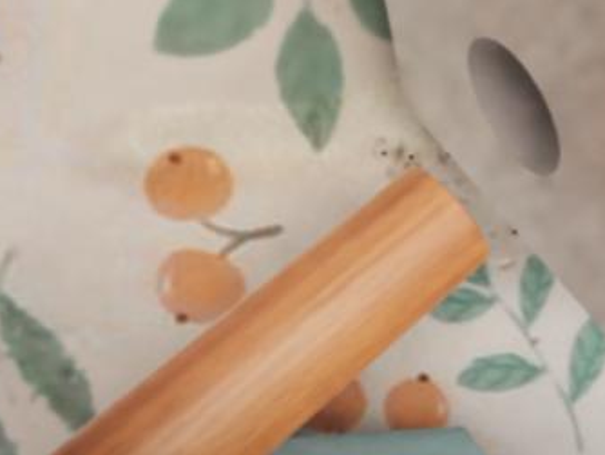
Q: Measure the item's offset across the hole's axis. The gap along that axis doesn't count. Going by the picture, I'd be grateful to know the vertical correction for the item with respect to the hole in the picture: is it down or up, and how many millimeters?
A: Up, 12.9 mm

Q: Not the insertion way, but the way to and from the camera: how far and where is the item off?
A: 16.6 mm too far from the camera

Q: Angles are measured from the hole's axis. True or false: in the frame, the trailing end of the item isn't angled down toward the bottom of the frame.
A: False

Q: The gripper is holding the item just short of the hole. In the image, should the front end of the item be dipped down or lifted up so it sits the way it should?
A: down
